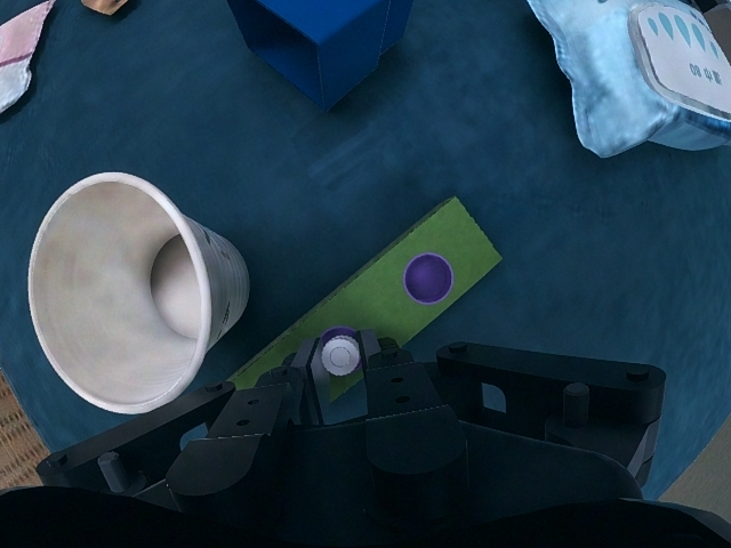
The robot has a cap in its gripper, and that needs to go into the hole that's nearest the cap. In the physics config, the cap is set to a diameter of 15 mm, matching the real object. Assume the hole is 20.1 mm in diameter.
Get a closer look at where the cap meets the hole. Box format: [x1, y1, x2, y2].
[270, 290, 390, 410]
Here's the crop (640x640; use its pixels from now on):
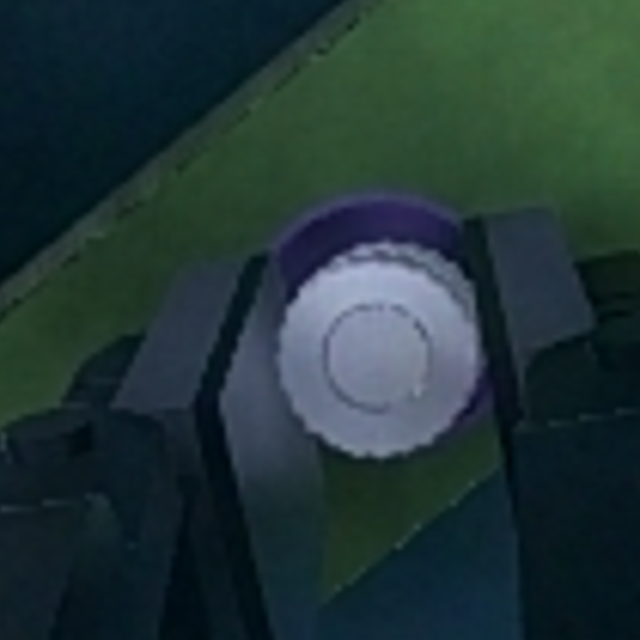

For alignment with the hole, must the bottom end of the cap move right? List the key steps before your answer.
Leading end at (392, 336), hole at (381, 326)
Gap along the axis ≈ 1.8 mm
Pushed straight in, it lands at (392, 329)
Its miss has a component of 10.6 px right
Scale that way ≈ 12.7 px/mm
Offset = 10.6 / 12.7 = 0.8 mm
Answer: No

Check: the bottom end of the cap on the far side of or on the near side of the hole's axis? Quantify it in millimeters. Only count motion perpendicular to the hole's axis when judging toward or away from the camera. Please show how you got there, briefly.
Leading end at (392, 336), hole at (381, 326)
Gap along the axis ≈ 1.8 mm
Pushed straight in, it lands at (392, 329)
Its miss has a component of 3.0 px to the far side
Scale that way ≈ 12.15 px/mm
Offset = 3.0 / 12.15 = 0.2 mm
Answer: 0.2 mm to the far side

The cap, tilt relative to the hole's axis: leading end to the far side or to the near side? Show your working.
If it were straight, the cap would be seen about 16° from end-on
It's seen about 6° from end-on
Its tail end leans 16 - 6 = 10° to the near side, so its leading end points to the far side
Answer: Far side
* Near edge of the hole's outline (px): (381, 201)
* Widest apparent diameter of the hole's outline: 257 px
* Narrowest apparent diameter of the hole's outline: 244 px
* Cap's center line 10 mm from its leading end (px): (383, 347)
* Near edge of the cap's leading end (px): (393, 239)
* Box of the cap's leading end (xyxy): [295, 239, 489, 431]
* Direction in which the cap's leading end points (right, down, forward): [0.00, 0.14, 0.99]
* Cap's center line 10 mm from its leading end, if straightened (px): (392, 372)
